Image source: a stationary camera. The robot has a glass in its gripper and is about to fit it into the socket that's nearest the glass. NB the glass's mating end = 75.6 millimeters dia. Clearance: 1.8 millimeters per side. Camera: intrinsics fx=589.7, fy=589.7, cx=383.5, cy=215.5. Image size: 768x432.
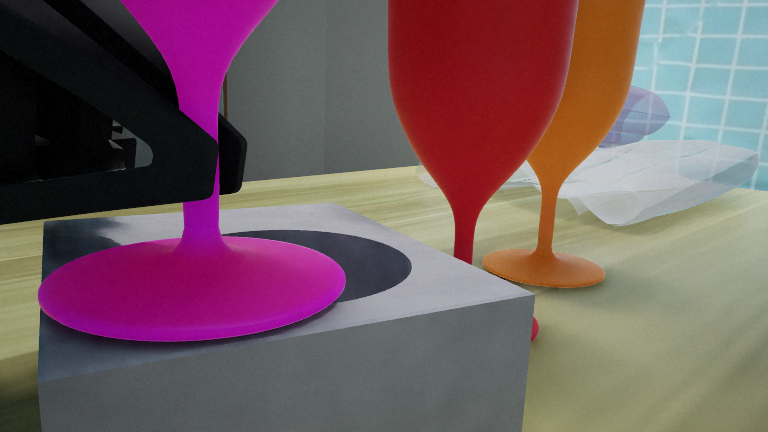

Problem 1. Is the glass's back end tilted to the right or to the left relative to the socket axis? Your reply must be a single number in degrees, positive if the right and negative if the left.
0
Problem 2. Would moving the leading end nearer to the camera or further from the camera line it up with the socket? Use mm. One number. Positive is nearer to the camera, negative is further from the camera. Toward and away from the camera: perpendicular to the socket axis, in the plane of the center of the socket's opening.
-21.9
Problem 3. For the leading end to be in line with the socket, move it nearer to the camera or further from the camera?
Further
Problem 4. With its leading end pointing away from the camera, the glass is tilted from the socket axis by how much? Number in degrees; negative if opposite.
0
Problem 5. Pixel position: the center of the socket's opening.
x=284, y=260
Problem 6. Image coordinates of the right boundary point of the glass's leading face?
x=343, y=277
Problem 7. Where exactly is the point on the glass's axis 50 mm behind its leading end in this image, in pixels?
x=198, y=89
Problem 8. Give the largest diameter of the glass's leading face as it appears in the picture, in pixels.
306 px
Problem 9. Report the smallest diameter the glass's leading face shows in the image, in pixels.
97 px
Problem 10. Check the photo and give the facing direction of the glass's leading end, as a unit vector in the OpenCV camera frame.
[-0.04, 0.98, 0.22]
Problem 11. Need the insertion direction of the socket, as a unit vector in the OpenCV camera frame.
[-0.04, 0.98, 0.21]
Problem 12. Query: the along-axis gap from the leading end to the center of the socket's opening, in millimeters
1.2 mm
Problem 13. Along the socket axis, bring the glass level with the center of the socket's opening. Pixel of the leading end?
x=202, y=286
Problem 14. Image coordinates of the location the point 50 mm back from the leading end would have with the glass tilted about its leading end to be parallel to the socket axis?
x=197, y=89
